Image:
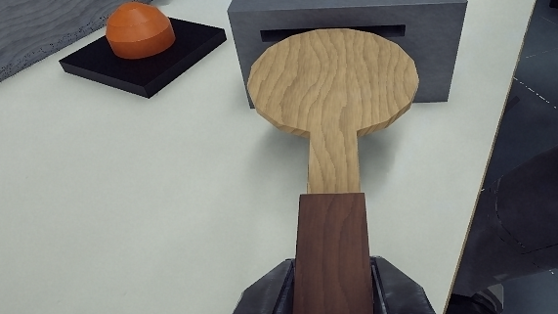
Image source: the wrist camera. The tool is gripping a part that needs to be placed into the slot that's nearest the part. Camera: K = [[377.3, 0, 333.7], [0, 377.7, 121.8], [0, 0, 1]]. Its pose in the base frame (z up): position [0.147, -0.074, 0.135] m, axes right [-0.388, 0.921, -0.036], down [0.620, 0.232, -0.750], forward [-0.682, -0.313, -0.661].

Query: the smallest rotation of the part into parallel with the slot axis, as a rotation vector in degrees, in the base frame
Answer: [1, -3, 0]
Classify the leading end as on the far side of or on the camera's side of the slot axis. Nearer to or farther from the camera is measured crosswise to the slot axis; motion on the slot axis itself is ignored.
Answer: Camera's side
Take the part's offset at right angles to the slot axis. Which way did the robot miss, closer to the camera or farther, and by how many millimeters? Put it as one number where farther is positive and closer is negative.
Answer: -3 mm
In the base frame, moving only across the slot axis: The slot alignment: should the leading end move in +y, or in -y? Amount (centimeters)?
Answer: 0.0 cm
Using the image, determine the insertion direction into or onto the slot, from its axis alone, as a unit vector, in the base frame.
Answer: [-0.92, -0.40, 0.00]
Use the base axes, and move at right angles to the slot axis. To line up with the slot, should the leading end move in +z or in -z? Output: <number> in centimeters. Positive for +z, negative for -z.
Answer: -0.3
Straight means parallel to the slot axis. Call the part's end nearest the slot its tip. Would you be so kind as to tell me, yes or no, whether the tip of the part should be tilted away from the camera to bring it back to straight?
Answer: Yes
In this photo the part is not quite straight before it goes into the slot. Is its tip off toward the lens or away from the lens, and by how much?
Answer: Toward the lens, 3°
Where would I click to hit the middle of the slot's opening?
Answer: (332, 33)
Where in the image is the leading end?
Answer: (332, 32)
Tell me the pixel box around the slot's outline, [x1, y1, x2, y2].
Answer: [259, 24, 405, 42]
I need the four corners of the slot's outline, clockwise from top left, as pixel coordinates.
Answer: (259, 30), (405, 24), (404, 36), (262, 42)
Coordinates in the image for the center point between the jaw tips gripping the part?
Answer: (334, 267)
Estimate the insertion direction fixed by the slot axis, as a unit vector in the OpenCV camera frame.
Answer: [-0.01, -0.66, 0.75]
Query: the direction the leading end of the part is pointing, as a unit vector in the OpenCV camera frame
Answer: [-0.01, -0.70, 0.71]
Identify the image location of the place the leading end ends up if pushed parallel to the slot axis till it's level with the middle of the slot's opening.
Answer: (332, 28)
